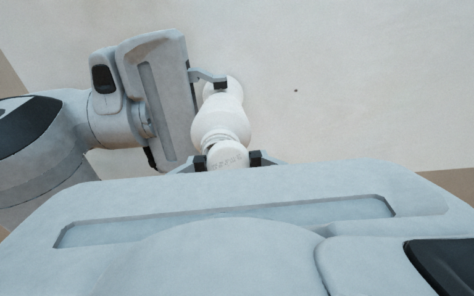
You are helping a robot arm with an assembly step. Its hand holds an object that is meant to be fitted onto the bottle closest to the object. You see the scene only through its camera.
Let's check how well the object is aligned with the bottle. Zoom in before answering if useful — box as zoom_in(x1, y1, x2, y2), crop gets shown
zoom_in(180, 110, 280, 210)
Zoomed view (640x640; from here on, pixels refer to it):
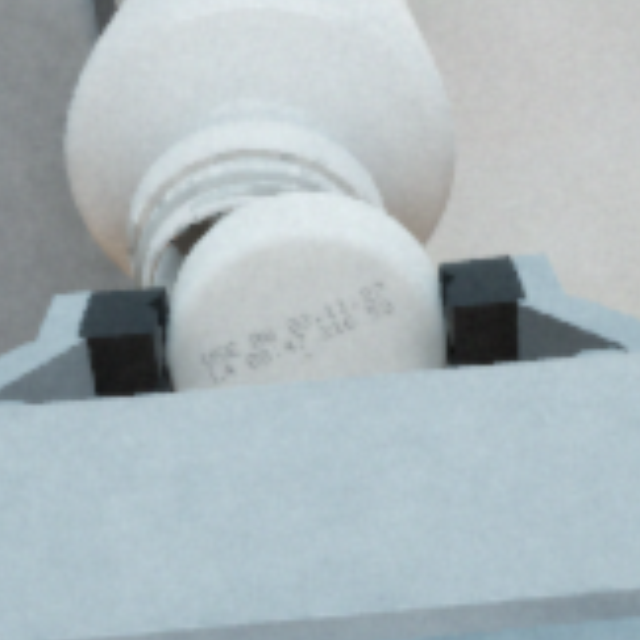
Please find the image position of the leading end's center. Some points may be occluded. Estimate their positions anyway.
(307, 317)
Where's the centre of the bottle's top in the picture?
(255, 297)
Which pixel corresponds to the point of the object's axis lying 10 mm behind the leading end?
(308, 349)
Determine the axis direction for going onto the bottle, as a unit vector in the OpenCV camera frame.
[-0.04, -0.55, 0.83]
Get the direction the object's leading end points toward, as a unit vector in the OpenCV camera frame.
[-0.05, -0.37, 0.93]
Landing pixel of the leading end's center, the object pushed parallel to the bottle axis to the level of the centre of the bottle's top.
(307, 293)
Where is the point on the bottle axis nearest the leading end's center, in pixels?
(254, 322)
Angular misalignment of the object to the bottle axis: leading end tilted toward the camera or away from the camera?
away
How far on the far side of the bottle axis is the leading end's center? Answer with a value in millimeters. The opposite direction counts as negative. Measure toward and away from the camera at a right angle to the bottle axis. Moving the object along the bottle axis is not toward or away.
-0.9
